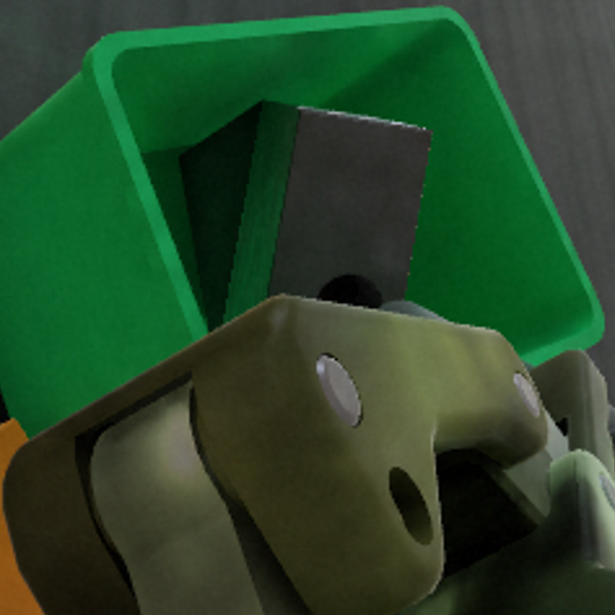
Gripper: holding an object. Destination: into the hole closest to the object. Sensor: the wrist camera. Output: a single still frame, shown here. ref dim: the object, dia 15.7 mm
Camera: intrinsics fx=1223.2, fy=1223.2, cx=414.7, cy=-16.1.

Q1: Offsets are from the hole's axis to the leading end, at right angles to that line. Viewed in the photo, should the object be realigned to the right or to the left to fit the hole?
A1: Left
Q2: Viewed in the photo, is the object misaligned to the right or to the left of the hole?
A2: Right
